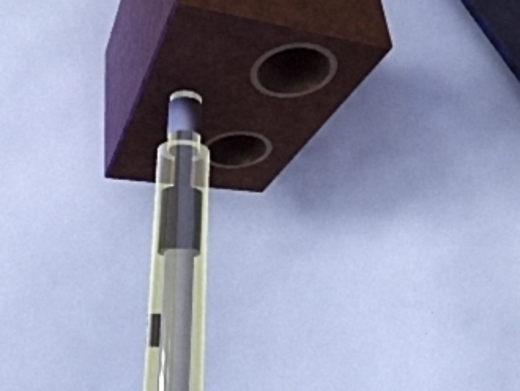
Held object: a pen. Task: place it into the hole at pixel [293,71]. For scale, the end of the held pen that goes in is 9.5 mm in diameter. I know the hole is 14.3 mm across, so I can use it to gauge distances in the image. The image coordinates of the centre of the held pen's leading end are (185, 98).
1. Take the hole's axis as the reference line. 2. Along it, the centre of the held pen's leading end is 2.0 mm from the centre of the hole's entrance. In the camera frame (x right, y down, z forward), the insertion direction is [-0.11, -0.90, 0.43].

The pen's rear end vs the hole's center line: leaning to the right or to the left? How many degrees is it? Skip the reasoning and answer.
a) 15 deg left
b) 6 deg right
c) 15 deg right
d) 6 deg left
d
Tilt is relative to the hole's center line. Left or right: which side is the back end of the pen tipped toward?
Left
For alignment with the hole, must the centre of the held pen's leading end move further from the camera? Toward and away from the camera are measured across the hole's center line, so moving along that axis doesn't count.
No
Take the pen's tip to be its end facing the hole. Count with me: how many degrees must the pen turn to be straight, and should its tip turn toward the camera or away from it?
4 degrees, away from the camera.
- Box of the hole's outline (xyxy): [256, 47, 330, 93]
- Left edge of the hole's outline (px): (256, 75)
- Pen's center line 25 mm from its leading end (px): (180, 220)
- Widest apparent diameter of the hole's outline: 75 px
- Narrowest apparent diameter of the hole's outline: 45 px
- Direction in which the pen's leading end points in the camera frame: [-0.01, -0.93, 0.36]
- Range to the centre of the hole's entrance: 12.0 cm
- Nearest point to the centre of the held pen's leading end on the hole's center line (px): (295, 80)
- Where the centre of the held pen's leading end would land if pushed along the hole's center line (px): (185, 90)
